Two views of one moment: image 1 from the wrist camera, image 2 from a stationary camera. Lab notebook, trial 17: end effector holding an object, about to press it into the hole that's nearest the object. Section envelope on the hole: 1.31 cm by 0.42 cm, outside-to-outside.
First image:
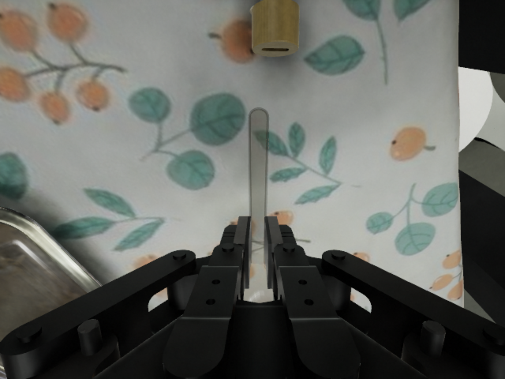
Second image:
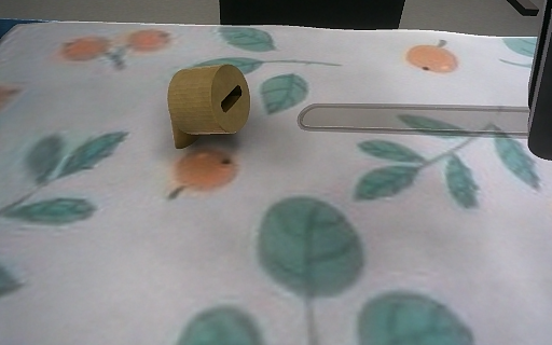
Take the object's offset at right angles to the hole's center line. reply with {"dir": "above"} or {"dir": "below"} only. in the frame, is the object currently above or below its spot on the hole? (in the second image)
{"dir": "below"}
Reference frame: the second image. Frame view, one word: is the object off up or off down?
down
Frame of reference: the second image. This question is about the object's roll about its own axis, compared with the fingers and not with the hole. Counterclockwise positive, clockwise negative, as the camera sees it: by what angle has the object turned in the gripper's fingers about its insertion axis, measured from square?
7°
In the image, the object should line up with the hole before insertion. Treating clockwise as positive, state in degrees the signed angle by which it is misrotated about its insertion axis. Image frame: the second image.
-12°
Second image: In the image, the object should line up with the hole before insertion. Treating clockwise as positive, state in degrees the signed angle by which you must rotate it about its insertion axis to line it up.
+12°
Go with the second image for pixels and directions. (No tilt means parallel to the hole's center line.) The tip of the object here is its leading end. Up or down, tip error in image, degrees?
Up 4°
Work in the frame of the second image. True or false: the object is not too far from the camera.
True
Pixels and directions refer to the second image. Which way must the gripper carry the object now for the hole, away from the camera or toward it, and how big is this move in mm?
Away from the camera, 5.3 mm.
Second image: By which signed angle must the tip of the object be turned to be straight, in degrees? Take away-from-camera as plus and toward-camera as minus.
+2°
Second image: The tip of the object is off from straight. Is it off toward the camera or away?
toward
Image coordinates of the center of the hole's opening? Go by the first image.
(275, 49)
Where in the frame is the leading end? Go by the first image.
(258, 107)
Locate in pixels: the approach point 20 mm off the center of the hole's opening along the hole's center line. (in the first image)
(275, 93)
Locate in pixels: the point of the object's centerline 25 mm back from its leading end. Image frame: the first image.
(258, 156)
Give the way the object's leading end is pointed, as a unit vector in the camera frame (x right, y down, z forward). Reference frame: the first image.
[0.00, -0.97, -0.24]
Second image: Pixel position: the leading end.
(298, 116)
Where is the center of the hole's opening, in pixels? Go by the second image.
(231, 98)
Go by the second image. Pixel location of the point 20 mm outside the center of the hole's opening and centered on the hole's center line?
(286, 95)
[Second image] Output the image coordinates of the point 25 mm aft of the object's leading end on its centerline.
(386, 119)
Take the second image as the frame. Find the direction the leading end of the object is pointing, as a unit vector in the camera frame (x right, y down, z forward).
[-0.89, -0.09, 0.44]
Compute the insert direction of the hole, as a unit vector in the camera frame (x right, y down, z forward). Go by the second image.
[-0.87, -0.03, 0.49]
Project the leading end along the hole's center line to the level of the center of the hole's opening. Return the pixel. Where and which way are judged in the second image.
(223, 119)
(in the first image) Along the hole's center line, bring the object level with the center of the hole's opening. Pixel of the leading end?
(258, 51)
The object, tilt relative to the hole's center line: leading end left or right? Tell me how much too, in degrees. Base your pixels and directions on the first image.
1° right
